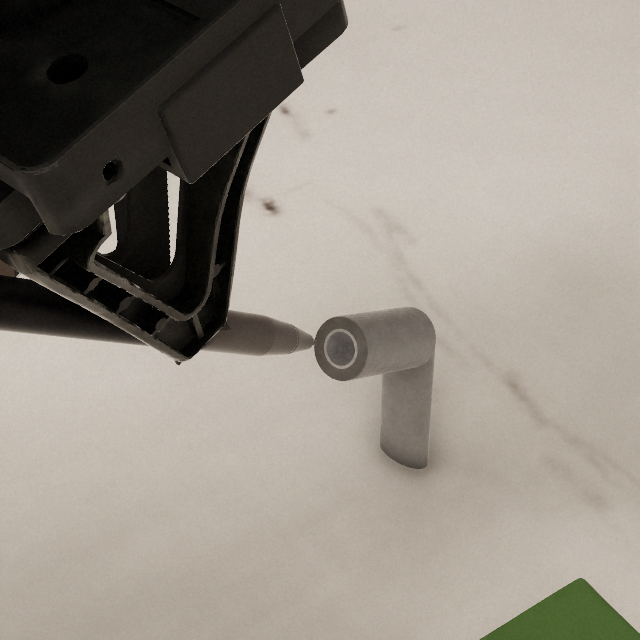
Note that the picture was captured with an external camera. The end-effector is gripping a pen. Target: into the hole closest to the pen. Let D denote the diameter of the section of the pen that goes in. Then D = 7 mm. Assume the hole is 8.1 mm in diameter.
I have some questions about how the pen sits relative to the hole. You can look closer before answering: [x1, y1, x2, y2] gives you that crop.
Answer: [240, 260, 400, 420]
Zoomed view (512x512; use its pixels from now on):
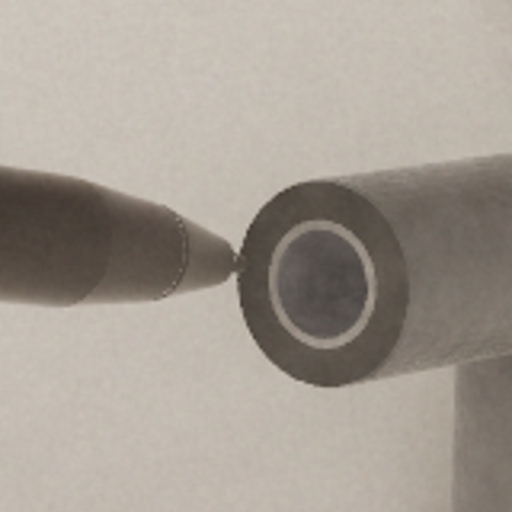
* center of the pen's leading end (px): x=243, y=264
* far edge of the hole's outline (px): x=277, y=291
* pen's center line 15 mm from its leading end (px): x=119, y=248
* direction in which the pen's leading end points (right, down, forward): [0.57, 0.09, 0.82]
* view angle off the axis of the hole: 34.3°
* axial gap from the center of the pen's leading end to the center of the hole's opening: 11.8 mm
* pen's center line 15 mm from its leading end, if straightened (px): x=120, y=284
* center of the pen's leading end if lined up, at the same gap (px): x=230, y=299
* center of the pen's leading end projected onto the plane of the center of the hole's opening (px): x=334, y=250

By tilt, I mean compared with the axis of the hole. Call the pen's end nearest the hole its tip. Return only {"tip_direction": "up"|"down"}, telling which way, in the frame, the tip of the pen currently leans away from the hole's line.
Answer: {"tip_direction": "down"}

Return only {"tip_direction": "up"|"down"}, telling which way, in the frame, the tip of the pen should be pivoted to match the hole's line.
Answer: {"tip_direction": "up"}

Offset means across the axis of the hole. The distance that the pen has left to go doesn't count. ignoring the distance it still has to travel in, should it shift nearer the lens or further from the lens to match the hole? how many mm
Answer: further from the lens, 1.6 mm

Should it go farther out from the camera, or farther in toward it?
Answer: Farther out from the camera, 1.6 mm.
